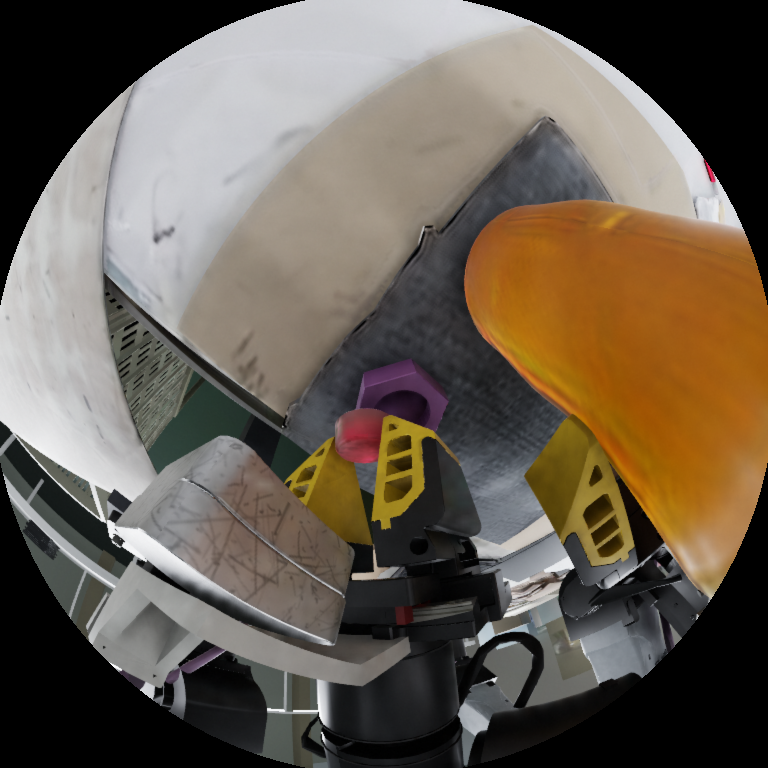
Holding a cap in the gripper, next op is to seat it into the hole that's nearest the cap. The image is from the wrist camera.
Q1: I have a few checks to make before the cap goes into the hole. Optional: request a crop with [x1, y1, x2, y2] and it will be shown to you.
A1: [260, 310, 510, 560]
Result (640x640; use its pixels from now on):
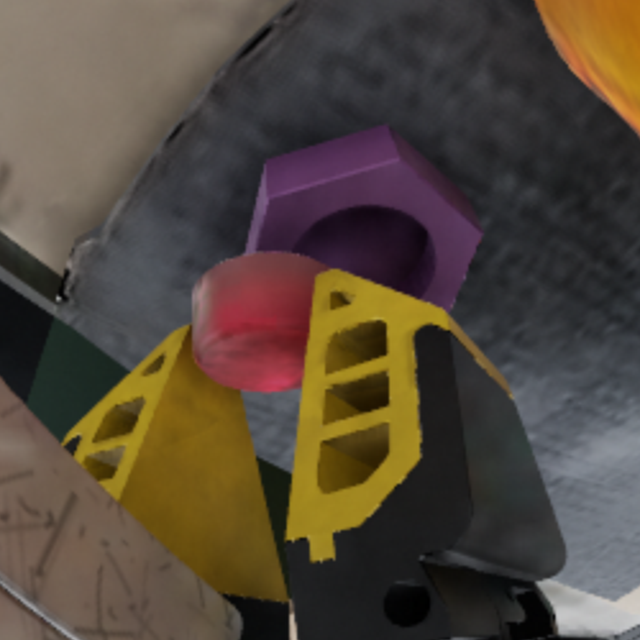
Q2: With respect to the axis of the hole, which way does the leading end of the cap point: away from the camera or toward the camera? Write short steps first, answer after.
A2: If it were straight, the cap would be seen about 39° from end-on
It's seen about 58° from end-on
Its back end leans 58 - 39 = 19° away from the camera, so its leading end points toward the camera
Answer: Toward
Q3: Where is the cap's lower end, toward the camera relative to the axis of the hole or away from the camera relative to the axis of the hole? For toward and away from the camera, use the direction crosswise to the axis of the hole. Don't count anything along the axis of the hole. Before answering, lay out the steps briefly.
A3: Leading end at [268, 292], hole at [363, 269]
Gap along the axis ≈ 7.8 mm
Pushed straight in, it lands at [267, 270]
Its miss has a component of 10.8 px toward the camera
Scale that way ≈ 3.54 px/mm
Offset = 10.8 / 3.54 = 3.1 mm
Answer: Toward
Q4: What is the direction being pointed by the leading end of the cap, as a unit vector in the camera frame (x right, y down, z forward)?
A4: [-0.08, -0.76, 0.64]
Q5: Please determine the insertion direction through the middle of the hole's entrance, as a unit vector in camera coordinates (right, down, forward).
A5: [-0.08, -0.51, 0.86]
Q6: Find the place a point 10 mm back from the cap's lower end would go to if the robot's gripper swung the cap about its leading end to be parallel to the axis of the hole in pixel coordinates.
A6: [269, 322]
